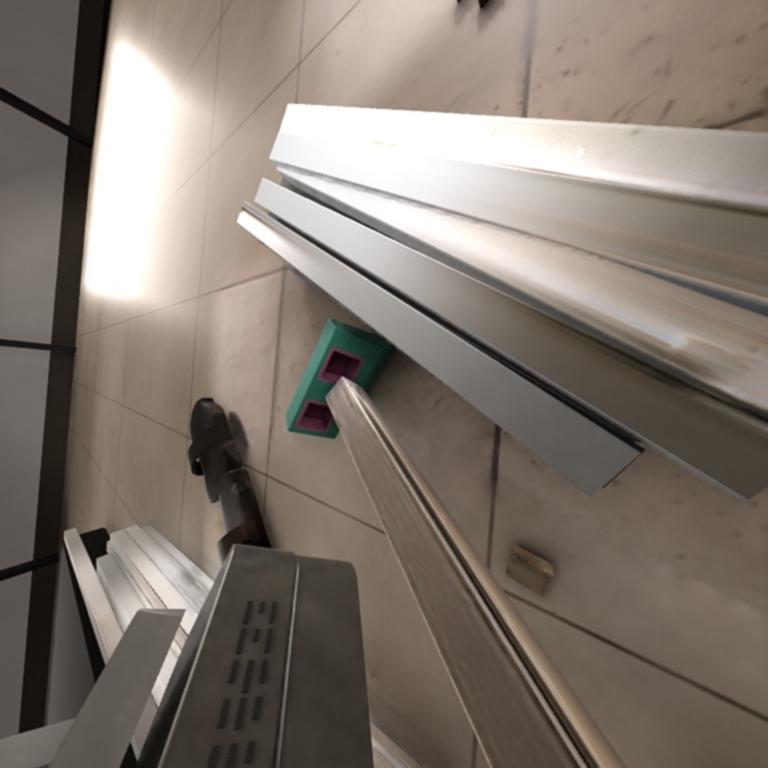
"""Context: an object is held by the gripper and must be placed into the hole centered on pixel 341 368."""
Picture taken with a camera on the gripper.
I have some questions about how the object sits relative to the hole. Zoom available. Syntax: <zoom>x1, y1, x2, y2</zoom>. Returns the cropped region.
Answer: <zoom>250, 300, 420, 470</zoom>
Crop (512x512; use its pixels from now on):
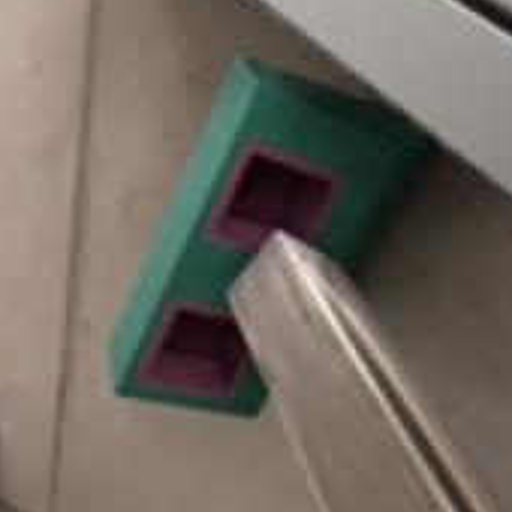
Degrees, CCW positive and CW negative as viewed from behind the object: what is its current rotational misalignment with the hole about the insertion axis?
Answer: -13°
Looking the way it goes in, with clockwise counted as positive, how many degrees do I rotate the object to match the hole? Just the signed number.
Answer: -13
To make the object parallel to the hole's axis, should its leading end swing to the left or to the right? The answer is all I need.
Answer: right
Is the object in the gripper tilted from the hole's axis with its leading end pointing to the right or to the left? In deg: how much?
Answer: left, 2 degrees
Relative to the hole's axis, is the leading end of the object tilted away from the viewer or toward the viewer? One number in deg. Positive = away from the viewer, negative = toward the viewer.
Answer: -3
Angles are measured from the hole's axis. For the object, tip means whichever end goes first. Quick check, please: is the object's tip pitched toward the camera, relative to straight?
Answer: Yes
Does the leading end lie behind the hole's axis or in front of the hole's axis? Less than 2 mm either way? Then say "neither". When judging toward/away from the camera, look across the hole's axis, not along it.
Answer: behind
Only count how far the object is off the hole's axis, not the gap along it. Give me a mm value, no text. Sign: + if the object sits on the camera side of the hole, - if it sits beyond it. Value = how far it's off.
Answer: -16.3
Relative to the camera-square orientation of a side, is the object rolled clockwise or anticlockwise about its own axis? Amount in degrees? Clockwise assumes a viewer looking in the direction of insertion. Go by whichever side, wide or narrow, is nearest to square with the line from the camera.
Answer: anticlockwise, 26 degrees
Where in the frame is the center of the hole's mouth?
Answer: [275, 207]
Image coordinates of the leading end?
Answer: [284, 280]
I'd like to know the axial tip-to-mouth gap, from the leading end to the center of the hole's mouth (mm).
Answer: 7.7 mm
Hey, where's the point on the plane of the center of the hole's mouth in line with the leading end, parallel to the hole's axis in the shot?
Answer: [277, 265]
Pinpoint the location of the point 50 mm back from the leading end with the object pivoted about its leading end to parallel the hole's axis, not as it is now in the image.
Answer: [344, 400]
